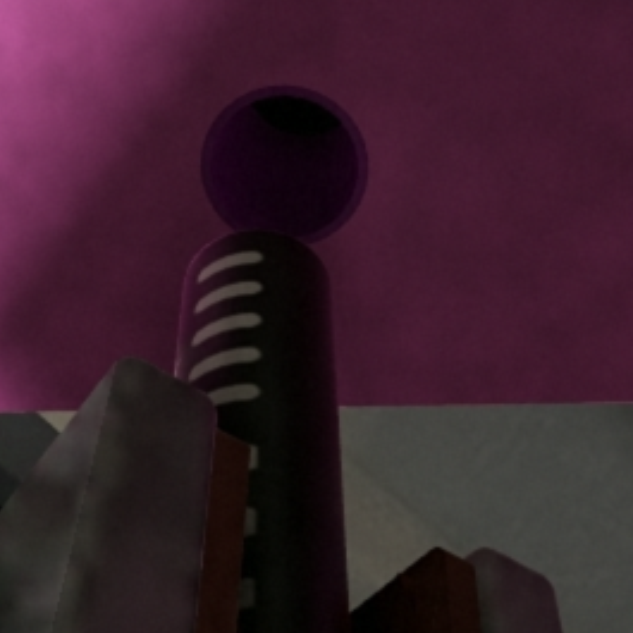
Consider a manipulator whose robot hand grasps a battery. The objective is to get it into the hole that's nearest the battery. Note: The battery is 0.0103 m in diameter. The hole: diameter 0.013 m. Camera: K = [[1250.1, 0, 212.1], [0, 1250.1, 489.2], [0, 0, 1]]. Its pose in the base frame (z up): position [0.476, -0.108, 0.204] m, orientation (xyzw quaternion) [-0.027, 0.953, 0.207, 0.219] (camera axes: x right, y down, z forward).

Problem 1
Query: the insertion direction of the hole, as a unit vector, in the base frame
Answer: [0.29, -0.20, -0.94]
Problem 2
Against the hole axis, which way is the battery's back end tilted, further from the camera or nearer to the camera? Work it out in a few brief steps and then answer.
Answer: If it were straight, the battery would be seen about 27° from end-on
It's seen about 33° from end-on
Its back end leans 33 - 27 = 6° further from the camera, so its leading end points nearer to the camera
=> further
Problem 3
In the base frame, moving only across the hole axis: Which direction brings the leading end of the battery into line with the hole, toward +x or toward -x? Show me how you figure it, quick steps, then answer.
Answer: Move to the right ≈ 0.0 mm, along [-0.91, 0.24, -0.34]
Move further from the camera ≈ 2.1 mm, along [0.29, 0.95, -0.11]
x: 0.0 × -0.91 + 2.1 × 0.29 = 0.6 mm
=> +x
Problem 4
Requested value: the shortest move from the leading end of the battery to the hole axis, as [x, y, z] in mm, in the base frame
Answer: [0.6, 2.0, -0.2]
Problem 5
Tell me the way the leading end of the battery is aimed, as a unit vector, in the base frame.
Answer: [0.36, -0.31, -0.88]
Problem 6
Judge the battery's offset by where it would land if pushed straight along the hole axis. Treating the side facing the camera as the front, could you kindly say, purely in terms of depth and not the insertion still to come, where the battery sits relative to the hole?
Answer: In front of it
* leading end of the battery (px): [257, 289]
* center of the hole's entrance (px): [283, 169]
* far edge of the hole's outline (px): [268, 236]
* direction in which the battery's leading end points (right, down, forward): [0.04, -0.67, 0.74]
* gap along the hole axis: 27.5 mm
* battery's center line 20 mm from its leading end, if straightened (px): [221, 448]
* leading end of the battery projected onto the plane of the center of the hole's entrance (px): [289, 146]
